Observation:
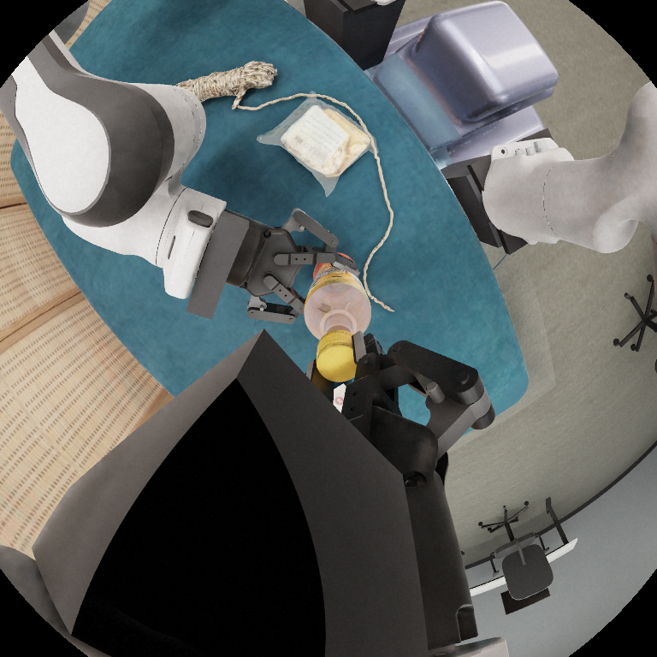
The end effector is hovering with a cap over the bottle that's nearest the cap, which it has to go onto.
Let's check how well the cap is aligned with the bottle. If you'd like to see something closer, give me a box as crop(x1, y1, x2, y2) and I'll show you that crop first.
crop(290, 290, 390, 390)
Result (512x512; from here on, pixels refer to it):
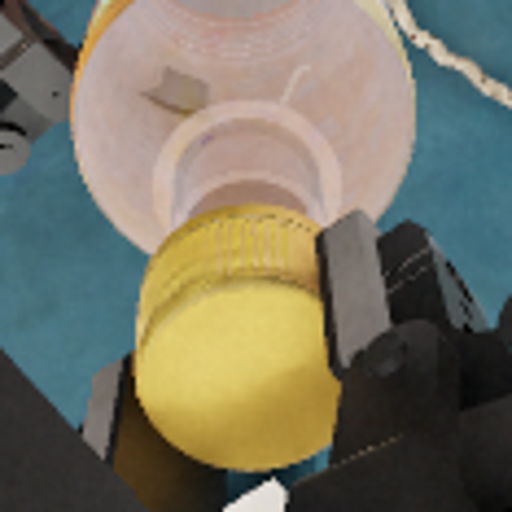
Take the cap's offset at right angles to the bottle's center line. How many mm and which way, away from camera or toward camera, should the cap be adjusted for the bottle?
5.7 mm away from the camera.
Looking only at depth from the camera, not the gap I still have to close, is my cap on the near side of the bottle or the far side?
It's on the near side.
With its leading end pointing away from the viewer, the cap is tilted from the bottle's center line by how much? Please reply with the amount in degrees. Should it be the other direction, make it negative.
1
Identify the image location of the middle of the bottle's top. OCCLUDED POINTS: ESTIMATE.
[249, 242]
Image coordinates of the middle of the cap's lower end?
[250, 303]
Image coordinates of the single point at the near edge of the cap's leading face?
[248, 203]
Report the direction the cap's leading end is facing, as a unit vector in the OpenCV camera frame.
[0.03, -0.41, 0.91]
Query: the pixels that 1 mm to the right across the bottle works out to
6.3
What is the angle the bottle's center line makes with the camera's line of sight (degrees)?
27
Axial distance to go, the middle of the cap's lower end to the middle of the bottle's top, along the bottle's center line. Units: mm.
29.2 mm
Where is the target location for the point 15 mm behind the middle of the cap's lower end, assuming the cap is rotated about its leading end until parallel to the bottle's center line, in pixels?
[251, 361]
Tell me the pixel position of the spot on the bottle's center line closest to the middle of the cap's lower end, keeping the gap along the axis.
[251, 338]
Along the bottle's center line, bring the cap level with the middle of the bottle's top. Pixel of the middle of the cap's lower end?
[248, 210]
